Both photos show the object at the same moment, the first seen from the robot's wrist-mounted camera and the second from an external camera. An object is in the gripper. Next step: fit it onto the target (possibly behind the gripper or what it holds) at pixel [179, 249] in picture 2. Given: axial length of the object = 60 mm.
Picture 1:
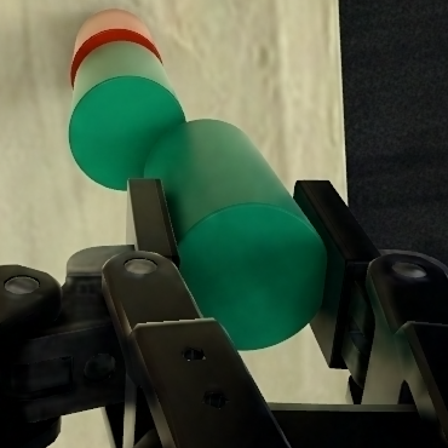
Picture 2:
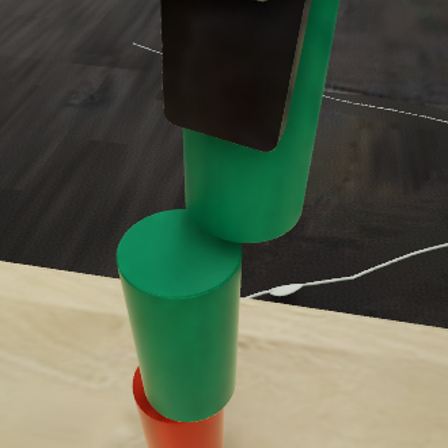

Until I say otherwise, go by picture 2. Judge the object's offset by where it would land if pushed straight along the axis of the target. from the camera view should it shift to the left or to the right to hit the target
to the left

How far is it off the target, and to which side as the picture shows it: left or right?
15.9 mm to the right

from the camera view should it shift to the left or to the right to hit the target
to the left

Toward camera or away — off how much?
13.9 mm away from the camera.
